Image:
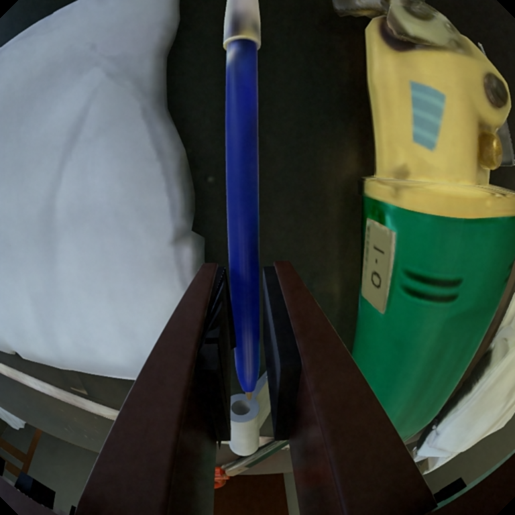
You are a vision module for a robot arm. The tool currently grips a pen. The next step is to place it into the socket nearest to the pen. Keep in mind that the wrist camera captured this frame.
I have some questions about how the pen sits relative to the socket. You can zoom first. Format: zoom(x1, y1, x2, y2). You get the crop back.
zoom(170, 320, 310, 460)
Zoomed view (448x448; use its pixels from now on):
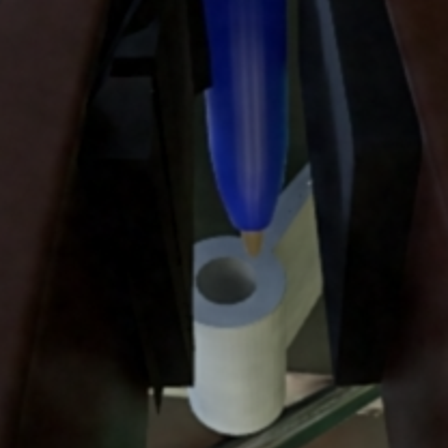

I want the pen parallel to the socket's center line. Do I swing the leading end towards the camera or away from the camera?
Away

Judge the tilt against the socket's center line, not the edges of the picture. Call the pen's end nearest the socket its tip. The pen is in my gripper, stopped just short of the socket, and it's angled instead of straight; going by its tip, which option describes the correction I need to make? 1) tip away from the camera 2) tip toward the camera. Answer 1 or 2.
1

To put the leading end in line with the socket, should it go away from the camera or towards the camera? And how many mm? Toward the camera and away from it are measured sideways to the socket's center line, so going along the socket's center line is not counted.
Away, 8.7 mm

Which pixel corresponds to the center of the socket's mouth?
(226, 280)

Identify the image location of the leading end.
(253, 259)

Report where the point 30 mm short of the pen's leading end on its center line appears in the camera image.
(245, 70)

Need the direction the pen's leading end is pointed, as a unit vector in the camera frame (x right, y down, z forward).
[0.01, 0.96, 0.30]

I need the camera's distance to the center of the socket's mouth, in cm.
11.8 cm

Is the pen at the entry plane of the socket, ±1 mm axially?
No

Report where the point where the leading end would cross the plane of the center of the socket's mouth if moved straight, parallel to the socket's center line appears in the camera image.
(256, 328)
